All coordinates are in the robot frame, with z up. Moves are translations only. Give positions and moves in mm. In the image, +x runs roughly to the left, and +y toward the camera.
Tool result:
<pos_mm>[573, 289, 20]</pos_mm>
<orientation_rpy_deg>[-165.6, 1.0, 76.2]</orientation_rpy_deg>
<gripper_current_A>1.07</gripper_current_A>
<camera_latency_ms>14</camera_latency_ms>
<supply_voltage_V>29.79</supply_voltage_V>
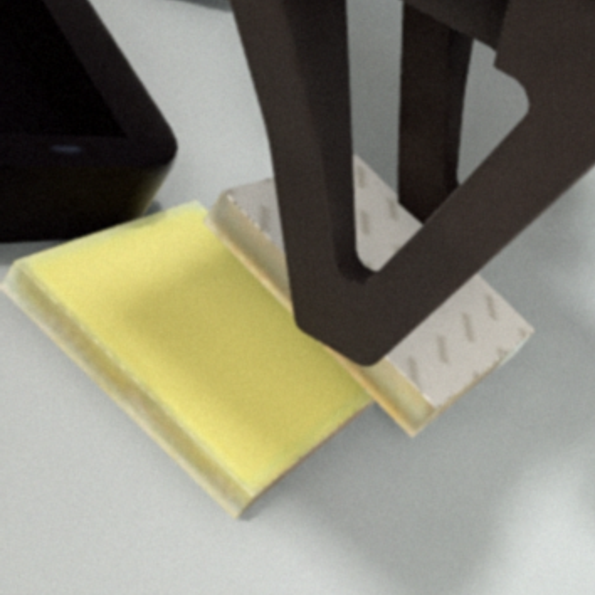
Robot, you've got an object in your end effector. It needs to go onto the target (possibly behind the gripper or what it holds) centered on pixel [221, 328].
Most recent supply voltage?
29.79 V
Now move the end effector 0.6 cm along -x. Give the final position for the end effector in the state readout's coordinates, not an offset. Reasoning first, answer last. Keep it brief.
Now at [573, 289, 20]
Move by [-6, 0, 0]
x: 573 - 6 = 567
y: 289 + 0 = 289
z: 20 + 0 = 20
=> [567, 289, 20]
